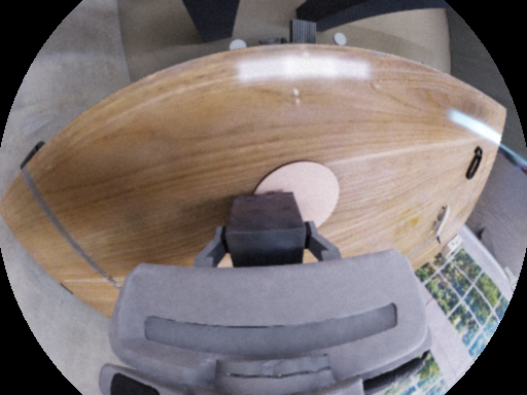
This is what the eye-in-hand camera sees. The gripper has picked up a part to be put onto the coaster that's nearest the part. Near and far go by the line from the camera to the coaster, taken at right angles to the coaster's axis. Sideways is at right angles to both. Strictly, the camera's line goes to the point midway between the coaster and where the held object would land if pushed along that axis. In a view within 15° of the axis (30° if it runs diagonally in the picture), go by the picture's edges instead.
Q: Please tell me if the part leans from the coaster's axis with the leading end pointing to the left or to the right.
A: right

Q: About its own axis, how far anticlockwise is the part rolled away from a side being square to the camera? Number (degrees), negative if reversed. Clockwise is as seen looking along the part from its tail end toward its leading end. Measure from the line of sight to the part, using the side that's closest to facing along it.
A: 1

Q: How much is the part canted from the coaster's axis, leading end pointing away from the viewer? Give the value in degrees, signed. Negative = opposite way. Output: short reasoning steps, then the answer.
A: Leading end at (265, 218)
50 mm back along its center line: (267, 257)
If it were straight, that would be at (278, 261)
The difference has a component of 6.9 px toward the viewer
At about 0.75 px/mm, that's 6.9 / 0.75 = 9.2 mm
Its tail end leans asin(9.2 / 50) = 11° that way, so its leading end points away from the viewer
Answer: 11
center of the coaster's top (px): (297, 206)
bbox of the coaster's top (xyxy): [249, 161, 339, 239]
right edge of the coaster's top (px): (339, 186)
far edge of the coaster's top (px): (306, 234)
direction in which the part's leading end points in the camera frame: [-0.02, -0.47, 0.88]
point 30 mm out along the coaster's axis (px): (308, 226)
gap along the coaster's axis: 8.4 mm
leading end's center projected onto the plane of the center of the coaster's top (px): (263, 213)
